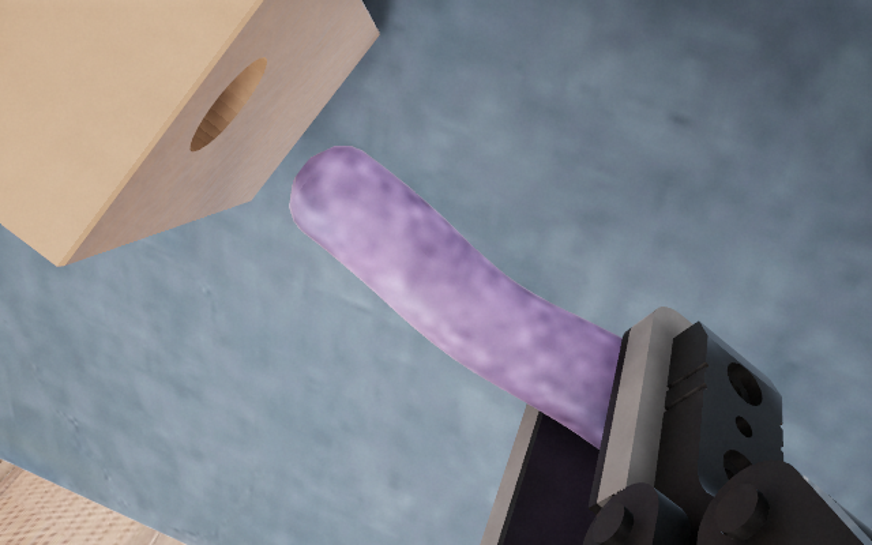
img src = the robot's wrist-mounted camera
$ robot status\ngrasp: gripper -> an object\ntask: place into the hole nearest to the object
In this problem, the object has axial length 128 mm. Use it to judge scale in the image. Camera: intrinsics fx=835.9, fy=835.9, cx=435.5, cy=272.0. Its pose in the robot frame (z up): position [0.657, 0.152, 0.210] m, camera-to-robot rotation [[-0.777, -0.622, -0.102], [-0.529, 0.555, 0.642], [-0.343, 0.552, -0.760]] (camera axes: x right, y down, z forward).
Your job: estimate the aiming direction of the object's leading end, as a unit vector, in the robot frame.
[1.00, -0.06, 0.05]
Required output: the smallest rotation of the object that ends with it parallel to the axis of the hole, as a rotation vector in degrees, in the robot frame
[0, 3, 4]
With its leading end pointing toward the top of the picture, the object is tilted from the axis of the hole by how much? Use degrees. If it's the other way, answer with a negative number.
1
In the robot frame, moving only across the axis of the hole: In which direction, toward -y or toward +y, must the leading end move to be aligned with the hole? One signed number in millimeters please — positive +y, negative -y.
1.8
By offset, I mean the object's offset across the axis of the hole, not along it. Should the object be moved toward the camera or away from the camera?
away from the camera
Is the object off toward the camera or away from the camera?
toward the camera
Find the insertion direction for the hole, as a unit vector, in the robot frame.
[1.00, 0.00, 0.00]
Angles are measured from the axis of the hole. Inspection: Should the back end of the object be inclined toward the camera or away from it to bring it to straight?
The back end should be inclined 4° toward the camera.
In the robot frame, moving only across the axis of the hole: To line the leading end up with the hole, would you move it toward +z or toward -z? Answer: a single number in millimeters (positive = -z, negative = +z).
2.3
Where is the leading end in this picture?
(303, 165)
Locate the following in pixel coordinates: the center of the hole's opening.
(229, 105)
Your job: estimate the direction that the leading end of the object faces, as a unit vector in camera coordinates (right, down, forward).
[-0.76, -0.63, -0.18]
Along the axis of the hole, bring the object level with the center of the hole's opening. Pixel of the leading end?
(225, 103)
